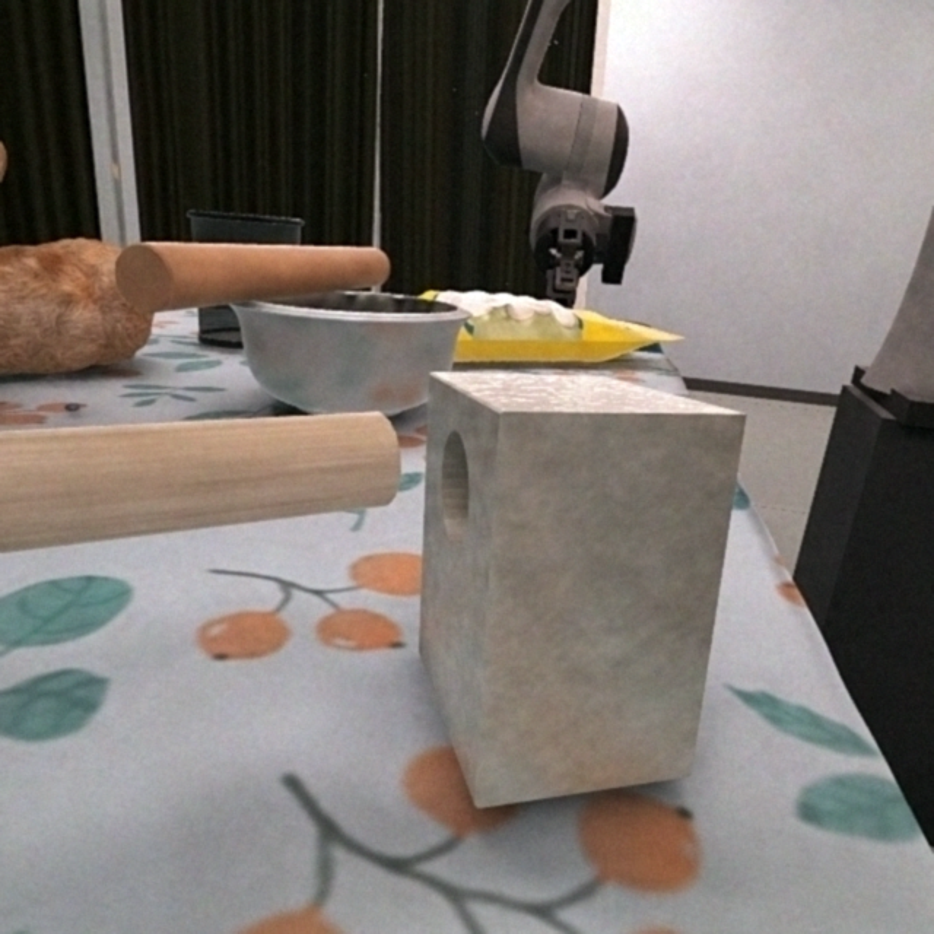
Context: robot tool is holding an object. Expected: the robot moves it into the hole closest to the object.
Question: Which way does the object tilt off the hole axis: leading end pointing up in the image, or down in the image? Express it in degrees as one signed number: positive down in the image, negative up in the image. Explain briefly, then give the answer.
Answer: Leading end at (384, 458)
30 mm back along its center line: (208, 474)
If it were straight, that would be at (207, 460)
The difference has a component of 14.6 px down in the image
At about 6.09 px/mm, that's 14.6 / 6.09 = 2.4 mm
Its back end leans asin(2.4 / 30) = 5° that way, so its leading end points up in the image
Answer: -5
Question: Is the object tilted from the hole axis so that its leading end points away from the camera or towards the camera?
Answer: away
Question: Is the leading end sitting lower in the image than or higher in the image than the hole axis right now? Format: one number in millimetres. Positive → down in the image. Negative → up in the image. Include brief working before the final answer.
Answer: Leading end at (384, 458), hole at (454, 488)
Gap along the axis ≈ 13.8 mm
Pushed straight in, it lands at (458, 458)
Its miss has a component of 29.9 px up in the image
Scale that way ≈ 5.3 px/mm
Offset = 29.9 / 5.3 = 5.6 mm
Answer: -5.6
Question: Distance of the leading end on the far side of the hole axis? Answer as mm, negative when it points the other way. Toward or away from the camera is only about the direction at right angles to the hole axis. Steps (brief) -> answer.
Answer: Leading end at (384, 458), hole at (454, 488)
Gap along the axis ≈ 13.8 mm
Pushed straight in, it lands at (458, 458)
Its miss has a component of 4.7 px towards the camera
Scale that way ≈ 1.28 px/mm
Offset = 4.7 / 1.28 = 3.7 mm
Answer: -3.7
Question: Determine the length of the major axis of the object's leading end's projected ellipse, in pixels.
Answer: 94
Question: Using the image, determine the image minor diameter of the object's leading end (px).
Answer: 34
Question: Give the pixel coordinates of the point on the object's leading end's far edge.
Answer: (368, 460)
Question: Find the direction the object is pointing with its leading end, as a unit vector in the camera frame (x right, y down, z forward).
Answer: [0.87, -0.09, 0.48]
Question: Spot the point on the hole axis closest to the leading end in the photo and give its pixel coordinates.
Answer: (382, 489)
